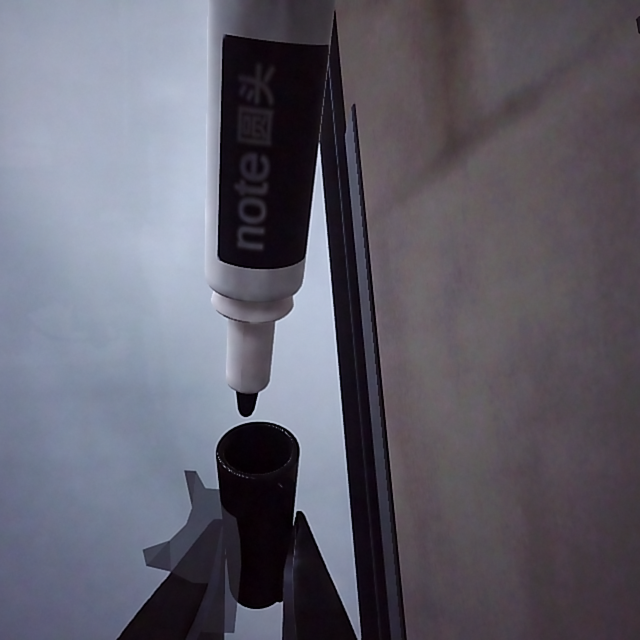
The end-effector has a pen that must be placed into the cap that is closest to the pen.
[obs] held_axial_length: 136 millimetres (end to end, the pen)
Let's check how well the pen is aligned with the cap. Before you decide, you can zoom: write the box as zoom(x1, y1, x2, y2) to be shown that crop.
zoom(150, 280, 430, 560)
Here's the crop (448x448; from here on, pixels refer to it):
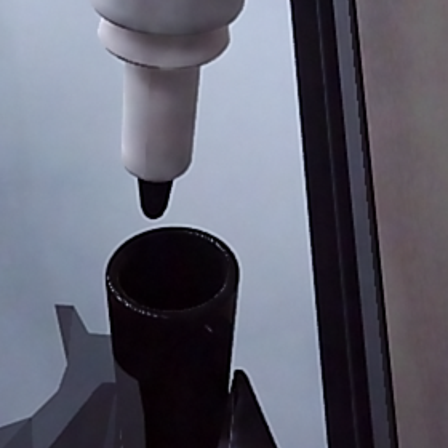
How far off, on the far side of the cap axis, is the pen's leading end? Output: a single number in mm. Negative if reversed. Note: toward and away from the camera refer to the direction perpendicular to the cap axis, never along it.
4.9
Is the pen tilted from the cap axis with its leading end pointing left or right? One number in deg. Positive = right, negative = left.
-3
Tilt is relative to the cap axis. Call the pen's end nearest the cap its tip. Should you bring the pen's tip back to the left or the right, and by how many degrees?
The right, 3°
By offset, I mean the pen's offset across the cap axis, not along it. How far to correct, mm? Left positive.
-2.1 mm
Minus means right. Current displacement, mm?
2.1 mm
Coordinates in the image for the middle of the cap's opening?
(173, 268)
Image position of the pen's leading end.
(153, 217)
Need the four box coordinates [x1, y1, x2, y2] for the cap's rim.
[117, 232, 227, 309]
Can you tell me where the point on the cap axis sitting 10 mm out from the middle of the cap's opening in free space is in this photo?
(173, 194)
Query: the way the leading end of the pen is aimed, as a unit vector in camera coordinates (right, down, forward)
[-0.11, 0.86, 0.50]
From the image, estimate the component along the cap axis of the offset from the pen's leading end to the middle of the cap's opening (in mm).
3.0 mm
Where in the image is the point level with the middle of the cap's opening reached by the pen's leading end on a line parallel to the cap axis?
(153, 238)
